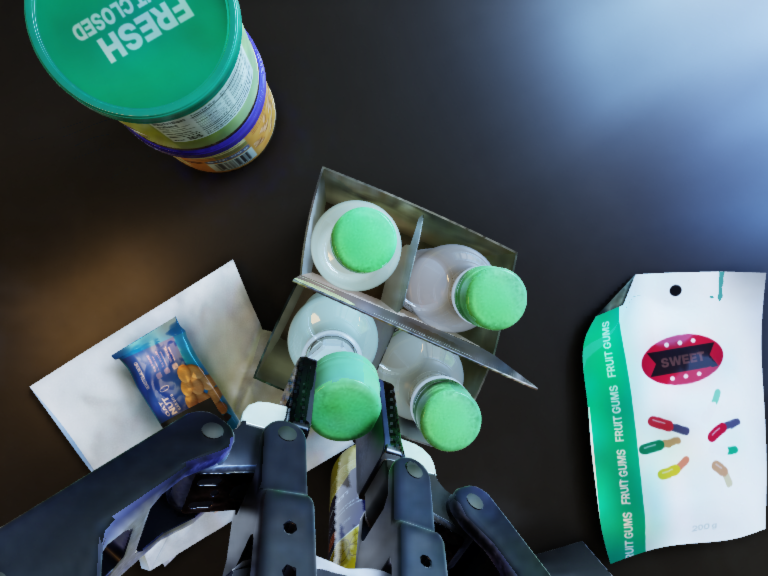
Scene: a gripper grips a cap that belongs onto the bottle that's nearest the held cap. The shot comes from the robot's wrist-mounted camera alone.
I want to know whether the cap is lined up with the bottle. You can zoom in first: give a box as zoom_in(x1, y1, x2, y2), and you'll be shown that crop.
zoom_in(260, 300, 410, 450)
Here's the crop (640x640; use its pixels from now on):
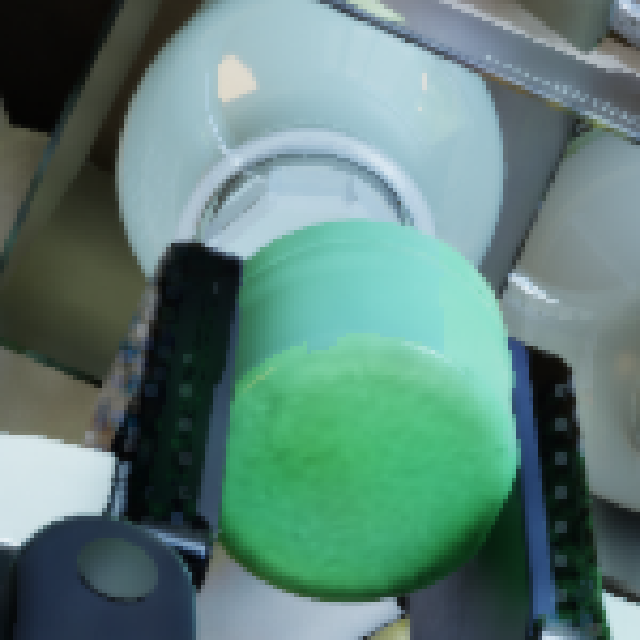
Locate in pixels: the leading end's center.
(354, 352)
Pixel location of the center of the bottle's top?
(302, 302)
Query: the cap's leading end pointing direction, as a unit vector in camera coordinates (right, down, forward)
[-0.10, -0.35, 0.93]
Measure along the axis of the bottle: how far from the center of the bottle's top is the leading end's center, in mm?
Unclear from nearly end-on: about 8 to 27 mm. A side view would help.
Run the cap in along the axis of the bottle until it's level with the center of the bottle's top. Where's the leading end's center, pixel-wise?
(353, 317)
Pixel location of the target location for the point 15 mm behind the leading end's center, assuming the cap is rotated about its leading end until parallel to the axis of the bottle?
(355, 404)
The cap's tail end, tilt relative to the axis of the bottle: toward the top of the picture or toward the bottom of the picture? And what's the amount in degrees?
down, 17.5°
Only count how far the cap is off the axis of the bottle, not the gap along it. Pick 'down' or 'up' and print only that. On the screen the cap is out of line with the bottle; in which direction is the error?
down
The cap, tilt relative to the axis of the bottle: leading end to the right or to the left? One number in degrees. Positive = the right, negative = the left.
-0.3
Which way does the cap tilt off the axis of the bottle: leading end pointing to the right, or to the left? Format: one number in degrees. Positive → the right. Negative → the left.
-0.3
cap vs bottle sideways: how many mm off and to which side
5 mm, right
